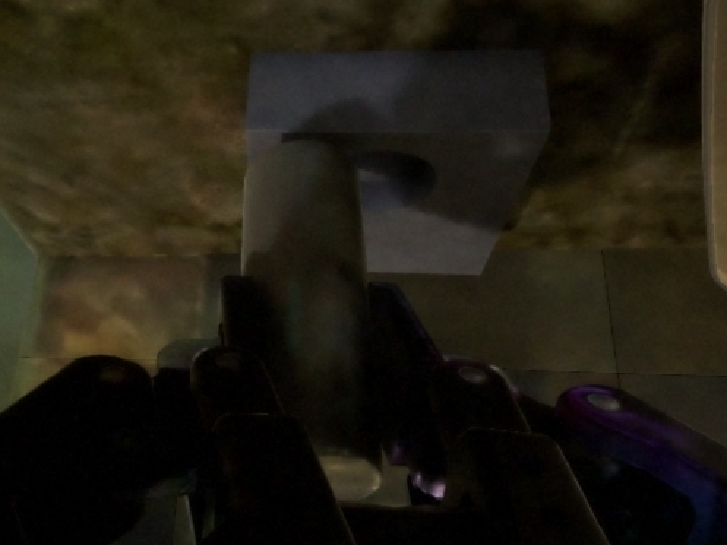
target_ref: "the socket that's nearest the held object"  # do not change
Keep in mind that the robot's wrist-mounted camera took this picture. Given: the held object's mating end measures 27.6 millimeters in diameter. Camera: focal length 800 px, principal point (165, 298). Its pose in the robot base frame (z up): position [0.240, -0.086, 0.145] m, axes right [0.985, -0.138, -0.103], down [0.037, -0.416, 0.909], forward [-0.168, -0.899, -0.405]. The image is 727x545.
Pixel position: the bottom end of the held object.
(301, 179)
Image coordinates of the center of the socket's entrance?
(377, 183)
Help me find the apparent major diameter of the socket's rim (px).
118 px
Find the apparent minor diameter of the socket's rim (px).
61 px
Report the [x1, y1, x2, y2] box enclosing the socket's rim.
[320, 150, 437, 211]
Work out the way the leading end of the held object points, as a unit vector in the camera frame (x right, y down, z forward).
[0.08, -0.82, 0.57]
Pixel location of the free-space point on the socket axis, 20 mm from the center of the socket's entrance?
(378, 249)
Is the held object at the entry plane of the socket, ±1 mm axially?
No
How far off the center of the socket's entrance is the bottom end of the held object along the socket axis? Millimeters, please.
12 mm
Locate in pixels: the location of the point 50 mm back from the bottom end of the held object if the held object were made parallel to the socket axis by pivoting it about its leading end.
(293, 373)
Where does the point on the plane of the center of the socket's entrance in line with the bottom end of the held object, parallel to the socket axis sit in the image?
(303, 139)
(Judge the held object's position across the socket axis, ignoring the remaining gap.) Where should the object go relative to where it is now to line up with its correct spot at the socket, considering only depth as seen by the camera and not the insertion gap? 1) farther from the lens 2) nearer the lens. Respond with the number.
1
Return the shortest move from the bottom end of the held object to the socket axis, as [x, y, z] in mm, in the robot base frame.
[20.1, -19.6, 0.0]
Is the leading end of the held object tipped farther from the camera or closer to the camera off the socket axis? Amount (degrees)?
Farther, 10.5°
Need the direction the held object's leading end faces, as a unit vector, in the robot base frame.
[-0.05, -0.19, -0.98]
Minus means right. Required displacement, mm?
-19 mm
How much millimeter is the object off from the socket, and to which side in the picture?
19 mm to the left
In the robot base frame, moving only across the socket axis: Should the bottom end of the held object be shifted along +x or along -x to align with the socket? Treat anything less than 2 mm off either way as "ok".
+x
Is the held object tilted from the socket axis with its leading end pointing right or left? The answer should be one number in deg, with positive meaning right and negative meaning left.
-3.2
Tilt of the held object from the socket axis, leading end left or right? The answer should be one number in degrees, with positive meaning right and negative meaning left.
-3.2
